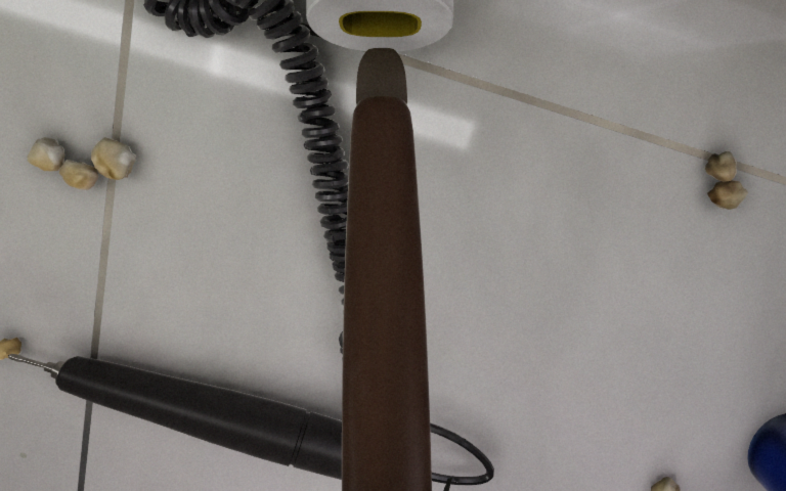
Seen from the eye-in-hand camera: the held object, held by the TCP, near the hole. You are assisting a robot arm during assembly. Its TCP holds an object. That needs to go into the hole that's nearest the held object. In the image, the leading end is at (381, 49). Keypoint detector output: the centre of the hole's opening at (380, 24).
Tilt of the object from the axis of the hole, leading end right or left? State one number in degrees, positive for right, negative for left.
-1
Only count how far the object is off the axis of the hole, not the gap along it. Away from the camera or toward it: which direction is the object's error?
Away from the camera.
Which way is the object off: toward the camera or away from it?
Away from the camera, 4.1 mm.
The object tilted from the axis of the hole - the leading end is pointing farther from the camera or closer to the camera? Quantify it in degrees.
27° farther
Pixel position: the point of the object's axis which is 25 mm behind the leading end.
(381, 112)
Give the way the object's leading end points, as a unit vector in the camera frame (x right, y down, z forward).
[-0.02, -0.90, 0.43]
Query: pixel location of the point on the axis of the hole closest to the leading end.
(380, 43)
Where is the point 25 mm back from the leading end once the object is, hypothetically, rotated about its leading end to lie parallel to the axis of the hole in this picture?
(380, 130)
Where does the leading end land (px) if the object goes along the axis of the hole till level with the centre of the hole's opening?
(381, 30)
